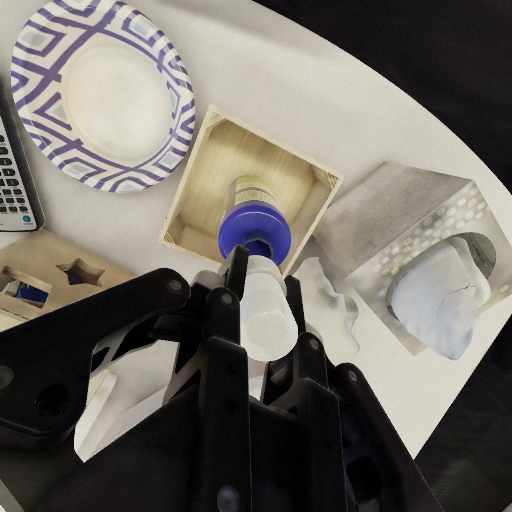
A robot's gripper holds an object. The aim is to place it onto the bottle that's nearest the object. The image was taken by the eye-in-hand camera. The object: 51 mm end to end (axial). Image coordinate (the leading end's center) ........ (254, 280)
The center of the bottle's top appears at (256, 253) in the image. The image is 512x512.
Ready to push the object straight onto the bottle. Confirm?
Not yet. Swing the object's rear end 4° left and 5° to the far side, pivoting on its leading end. Shift the object 3.1 mm right. Then slide it straight on.

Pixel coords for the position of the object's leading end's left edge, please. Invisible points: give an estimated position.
(227, 284)

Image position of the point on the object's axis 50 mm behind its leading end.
(268, 335)

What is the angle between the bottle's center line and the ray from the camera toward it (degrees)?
24°

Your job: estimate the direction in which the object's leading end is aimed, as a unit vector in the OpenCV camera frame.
[-0.11, -0.32, 0.94]

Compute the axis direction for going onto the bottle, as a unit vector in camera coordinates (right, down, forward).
[-0.05, -0.41, 0.91]

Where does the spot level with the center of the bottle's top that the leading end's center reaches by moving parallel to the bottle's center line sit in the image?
(251, 253)
